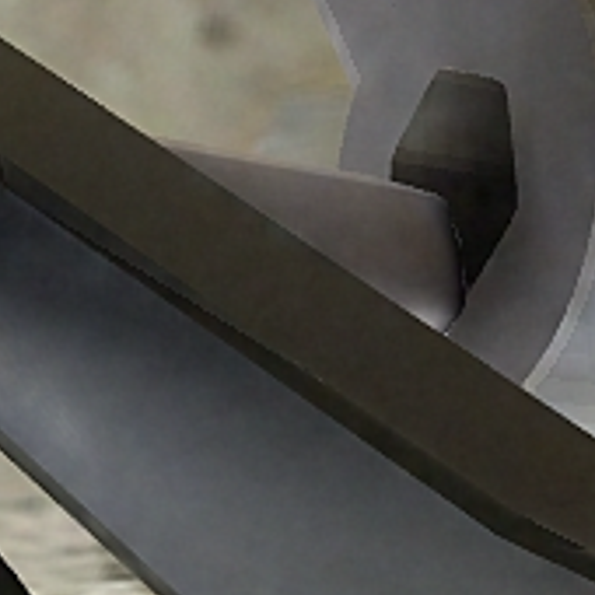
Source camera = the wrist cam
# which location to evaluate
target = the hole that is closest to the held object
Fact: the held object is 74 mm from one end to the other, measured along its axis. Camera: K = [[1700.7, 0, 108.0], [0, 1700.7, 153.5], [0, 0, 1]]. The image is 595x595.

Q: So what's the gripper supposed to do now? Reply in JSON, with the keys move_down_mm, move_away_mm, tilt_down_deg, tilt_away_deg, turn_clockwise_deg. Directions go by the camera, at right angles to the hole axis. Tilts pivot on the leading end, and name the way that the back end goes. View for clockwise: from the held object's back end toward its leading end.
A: {"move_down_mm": -5.4, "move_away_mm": 2.0, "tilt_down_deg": 0, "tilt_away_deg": 23, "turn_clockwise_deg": 0}
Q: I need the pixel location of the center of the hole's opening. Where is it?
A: [449, 183]
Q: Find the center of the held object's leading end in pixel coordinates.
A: [392, 277]
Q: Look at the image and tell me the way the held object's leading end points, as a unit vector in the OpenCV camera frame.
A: [0.73, 0.12, 0.67]
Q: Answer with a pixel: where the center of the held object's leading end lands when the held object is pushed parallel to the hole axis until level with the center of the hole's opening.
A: [454, 285]
